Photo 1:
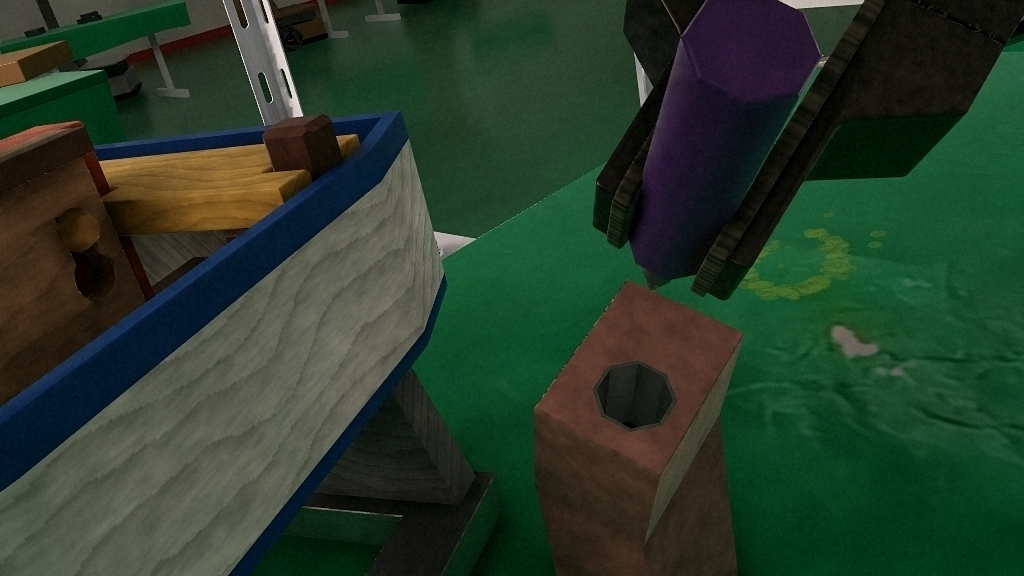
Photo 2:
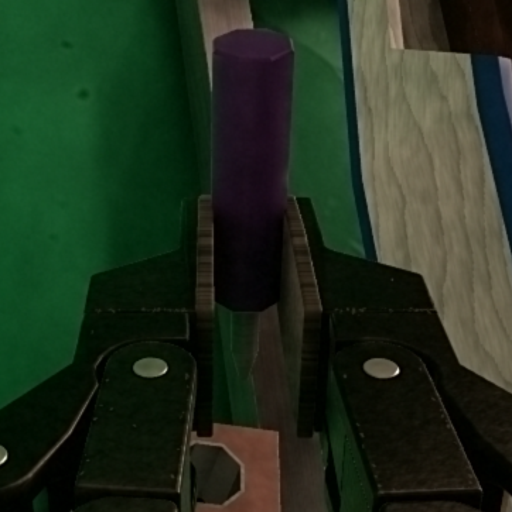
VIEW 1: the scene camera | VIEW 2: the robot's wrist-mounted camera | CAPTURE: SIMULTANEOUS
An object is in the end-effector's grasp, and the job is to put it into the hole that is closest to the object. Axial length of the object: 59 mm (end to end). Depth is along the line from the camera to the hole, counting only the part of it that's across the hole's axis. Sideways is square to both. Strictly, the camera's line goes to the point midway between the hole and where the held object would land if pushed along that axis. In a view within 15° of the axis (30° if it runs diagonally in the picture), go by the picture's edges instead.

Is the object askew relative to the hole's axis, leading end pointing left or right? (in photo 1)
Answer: left
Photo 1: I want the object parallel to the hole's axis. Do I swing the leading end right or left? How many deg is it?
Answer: right, 5°
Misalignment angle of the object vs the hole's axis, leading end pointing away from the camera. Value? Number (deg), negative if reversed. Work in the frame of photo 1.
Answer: 18
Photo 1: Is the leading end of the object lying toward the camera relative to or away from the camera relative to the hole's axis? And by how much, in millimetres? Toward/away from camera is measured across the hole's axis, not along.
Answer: toward, 0.4 mm
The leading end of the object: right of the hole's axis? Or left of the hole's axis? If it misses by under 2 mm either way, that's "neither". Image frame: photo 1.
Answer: neither
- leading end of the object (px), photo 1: [652, 285]
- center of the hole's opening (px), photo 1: [634, 395]
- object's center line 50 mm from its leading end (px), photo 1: [728, 101]
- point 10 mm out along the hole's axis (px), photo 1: [639, 363]
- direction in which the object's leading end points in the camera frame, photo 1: [0.01, 0.34, 0.94]
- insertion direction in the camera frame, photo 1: [0.03, 0.63, 0.78]
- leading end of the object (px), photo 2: [243, 377]
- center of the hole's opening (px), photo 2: [208, 473]
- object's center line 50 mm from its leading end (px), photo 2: [251, 102]
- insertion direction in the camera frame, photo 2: [-0.14, 0.64, 0.75]
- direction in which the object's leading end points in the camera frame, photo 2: [0.03, 0.83, 0.55]
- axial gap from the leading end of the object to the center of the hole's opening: 31.5 mm
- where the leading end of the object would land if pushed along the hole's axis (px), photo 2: [207, 471]
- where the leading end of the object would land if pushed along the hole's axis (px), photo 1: [634, 397]
